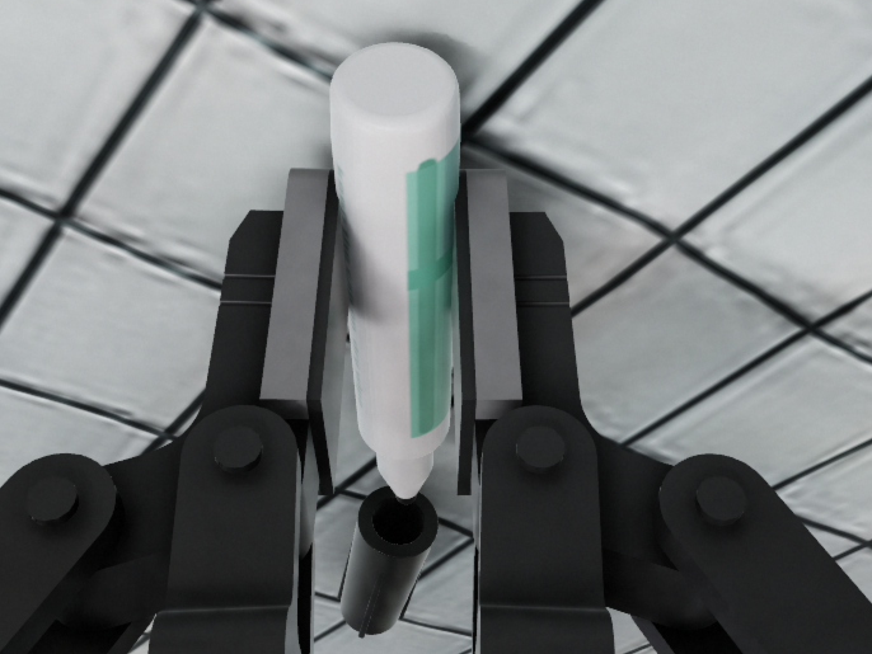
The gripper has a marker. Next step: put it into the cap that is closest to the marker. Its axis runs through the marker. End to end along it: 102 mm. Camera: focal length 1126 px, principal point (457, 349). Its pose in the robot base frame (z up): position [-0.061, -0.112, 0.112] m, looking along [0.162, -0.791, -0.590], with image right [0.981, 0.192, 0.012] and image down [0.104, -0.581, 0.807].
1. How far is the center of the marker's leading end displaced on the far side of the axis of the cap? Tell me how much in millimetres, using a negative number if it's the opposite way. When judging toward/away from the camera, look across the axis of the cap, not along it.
0
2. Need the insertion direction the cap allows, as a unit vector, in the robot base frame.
[0.00, -1.00, 0.00]
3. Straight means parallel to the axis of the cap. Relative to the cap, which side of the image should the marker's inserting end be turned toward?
Left
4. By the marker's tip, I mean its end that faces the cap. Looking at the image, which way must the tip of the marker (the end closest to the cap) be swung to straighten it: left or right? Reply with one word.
left
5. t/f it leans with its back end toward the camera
true
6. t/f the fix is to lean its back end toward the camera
false
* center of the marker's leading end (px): (406, 495)
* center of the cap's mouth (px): (398, 520)
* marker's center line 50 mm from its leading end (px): (401, 343)
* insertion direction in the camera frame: [-0.19, 0.58, 0.79]
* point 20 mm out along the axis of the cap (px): (415, 469)
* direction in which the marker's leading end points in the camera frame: [-0.02, 0.56, 0.82]
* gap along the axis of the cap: 10 mm
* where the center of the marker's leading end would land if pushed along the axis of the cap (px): (398, 519)
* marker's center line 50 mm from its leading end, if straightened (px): (457, 338)
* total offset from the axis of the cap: 0 mm
